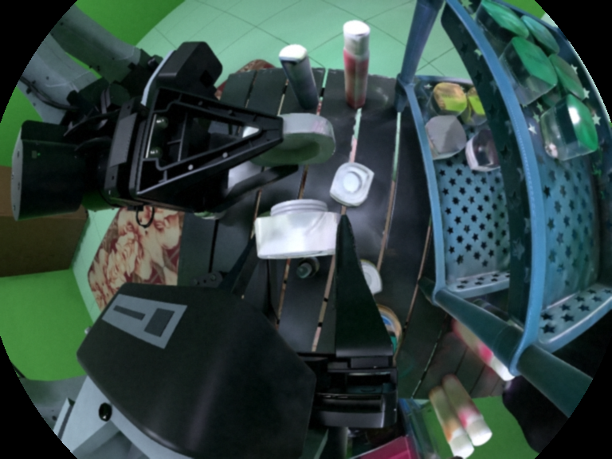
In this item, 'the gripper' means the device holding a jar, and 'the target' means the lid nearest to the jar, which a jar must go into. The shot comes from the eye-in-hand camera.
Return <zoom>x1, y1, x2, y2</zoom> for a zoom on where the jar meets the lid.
<zoom>170, 100, 380, 310</zoom>
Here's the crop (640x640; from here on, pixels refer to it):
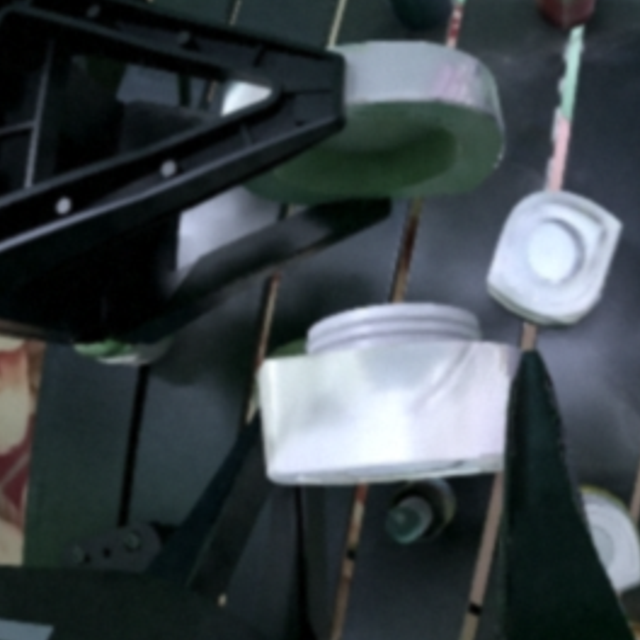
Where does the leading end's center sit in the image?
[393, 330]
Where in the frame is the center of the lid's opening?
[366, 160]
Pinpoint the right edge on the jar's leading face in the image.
[477, 324]
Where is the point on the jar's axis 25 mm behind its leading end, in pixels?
[402, 450]
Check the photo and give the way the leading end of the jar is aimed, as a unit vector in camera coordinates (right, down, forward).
[-0.08, -0.98, 0.18]
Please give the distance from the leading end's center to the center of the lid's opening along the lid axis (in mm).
32.6 mm
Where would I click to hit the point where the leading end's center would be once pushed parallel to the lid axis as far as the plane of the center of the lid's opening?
[380, 185]
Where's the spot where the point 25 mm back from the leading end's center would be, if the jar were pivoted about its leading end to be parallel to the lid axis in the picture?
[403, 450]
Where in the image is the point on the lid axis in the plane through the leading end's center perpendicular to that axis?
[378, 320]
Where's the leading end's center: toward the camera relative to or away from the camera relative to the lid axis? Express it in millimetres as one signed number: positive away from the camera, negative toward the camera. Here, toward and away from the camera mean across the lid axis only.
14.1
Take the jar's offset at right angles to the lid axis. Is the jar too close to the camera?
No.
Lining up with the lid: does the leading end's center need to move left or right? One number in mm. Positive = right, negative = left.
-2.6
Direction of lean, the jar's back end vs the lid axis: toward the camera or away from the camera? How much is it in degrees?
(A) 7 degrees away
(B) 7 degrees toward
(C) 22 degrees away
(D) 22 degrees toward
B
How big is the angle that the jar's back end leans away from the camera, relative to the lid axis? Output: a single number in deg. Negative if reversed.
-7
